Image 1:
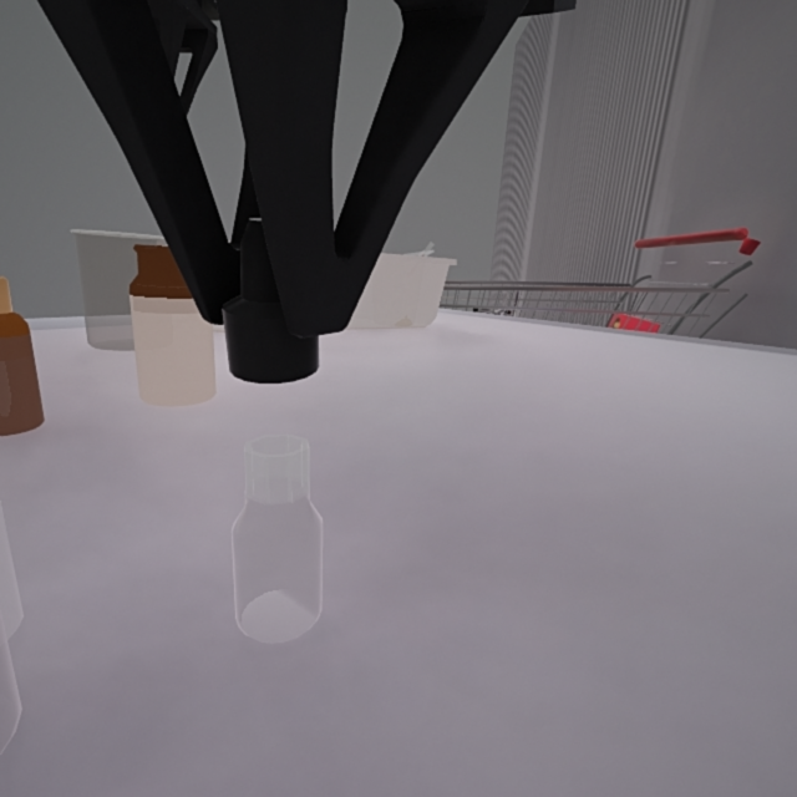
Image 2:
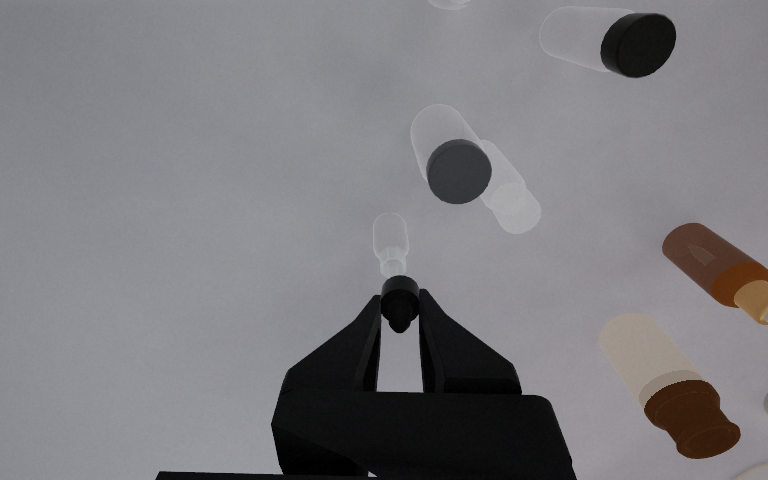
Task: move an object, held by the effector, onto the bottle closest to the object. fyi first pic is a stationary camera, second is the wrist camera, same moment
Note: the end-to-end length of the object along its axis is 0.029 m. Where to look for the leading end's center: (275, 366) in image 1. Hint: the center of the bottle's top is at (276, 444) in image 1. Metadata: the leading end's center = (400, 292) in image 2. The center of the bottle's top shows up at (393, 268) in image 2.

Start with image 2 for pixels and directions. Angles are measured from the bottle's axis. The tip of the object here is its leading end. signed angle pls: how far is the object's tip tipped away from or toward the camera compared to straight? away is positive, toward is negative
+9°
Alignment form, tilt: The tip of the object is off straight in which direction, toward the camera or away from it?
The tip is off straight by 9° away from the camera.
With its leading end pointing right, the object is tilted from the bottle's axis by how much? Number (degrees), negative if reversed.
3
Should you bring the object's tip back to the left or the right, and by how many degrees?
The left, 3°
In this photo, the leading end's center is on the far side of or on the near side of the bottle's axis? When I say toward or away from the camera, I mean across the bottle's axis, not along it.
far side
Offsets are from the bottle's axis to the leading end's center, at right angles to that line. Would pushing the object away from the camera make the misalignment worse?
Yes
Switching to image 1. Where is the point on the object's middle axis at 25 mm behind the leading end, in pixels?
(265, 242)
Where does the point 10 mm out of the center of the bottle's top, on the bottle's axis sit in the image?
(276, 399)
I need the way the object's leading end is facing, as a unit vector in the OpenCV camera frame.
[-0.04, 0.90, 0.43]
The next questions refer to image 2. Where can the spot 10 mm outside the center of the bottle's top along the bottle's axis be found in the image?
(394, 280)
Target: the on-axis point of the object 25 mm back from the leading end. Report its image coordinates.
(400, 322)
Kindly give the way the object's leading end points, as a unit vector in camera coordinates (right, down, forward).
[0.04, -0.39, 0.92]
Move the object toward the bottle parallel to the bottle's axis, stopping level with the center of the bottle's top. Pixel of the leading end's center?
(398, 271)
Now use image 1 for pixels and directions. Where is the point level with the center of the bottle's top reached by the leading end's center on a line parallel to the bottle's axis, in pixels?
(276, 438)
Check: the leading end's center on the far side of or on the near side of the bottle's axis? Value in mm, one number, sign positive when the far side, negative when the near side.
3.5
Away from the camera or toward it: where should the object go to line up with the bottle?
Toward it
